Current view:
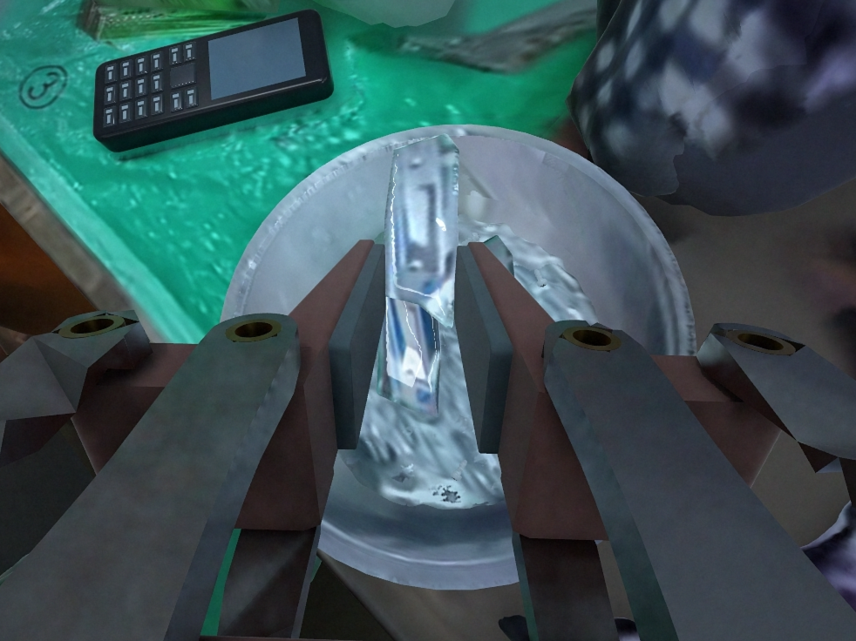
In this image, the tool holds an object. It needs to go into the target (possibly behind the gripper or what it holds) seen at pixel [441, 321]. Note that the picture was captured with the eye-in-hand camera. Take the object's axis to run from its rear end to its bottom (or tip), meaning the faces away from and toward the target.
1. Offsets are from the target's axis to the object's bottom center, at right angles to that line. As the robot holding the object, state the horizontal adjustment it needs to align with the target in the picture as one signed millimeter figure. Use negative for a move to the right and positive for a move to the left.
-2 mm
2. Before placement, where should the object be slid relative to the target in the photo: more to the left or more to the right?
It should be slid more to the right.
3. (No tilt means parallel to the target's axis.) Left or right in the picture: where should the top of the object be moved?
Left
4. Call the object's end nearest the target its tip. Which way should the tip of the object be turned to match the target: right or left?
Right
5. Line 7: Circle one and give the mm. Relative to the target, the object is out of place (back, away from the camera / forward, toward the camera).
Back, away from the camera, 28 mm
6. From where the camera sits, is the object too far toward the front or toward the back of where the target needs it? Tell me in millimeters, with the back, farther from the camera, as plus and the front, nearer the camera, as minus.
+28 mm
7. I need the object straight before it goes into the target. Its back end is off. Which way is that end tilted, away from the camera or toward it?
Toward the camera.
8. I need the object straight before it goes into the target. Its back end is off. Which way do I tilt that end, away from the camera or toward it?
Away from the camera.
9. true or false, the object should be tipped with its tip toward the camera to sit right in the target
true
